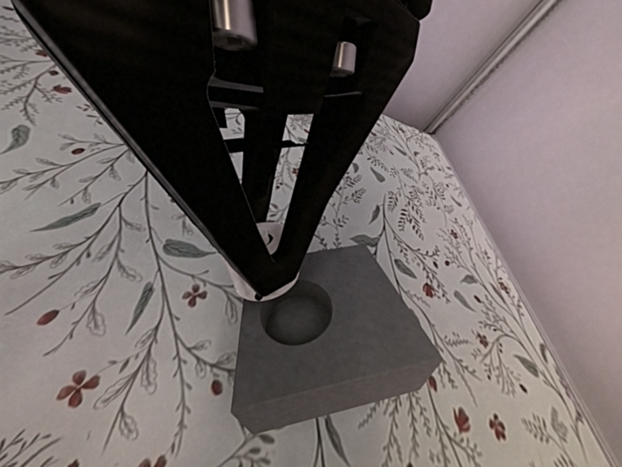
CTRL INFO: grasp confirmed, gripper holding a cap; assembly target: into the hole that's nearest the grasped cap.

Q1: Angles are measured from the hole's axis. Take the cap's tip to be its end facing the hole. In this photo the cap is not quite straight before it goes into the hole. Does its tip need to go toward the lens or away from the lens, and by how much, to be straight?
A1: Away from the lens, 2°

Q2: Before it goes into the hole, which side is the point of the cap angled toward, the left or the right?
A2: It's angled toward the right.

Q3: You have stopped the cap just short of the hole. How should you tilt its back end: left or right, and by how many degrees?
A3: Right, 2°

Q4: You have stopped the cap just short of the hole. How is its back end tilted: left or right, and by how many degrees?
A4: Left, 2°

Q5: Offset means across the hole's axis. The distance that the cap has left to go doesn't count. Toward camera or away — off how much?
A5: 16.2 mm away from the camera.

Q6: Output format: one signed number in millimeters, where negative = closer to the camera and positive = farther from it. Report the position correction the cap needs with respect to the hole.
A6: -16.2

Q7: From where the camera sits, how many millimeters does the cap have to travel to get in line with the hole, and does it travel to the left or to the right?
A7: 8.8 mm, to the right
